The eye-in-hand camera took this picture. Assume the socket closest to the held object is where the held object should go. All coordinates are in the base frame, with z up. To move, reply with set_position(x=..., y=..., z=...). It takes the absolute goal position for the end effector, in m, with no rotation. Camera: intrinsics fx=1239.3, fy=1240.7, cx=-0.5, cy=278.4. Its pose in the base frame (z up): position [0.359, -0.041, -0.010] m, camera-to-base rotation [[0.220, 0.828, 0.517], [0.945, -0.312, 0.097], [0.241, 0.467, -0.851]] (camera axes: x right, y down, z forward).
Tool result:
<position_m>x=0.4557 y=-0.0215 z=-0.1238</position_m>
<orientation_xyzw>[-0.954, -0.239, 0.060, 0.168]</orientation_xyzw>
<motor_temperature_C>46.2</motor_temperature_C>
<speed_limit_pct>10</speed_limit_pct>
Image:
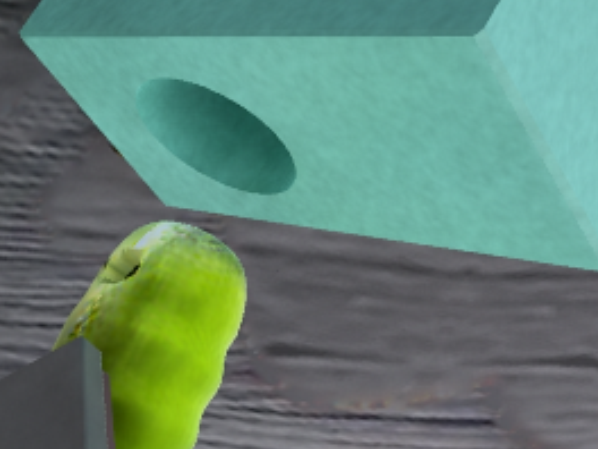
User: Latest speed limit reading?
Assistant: 10%
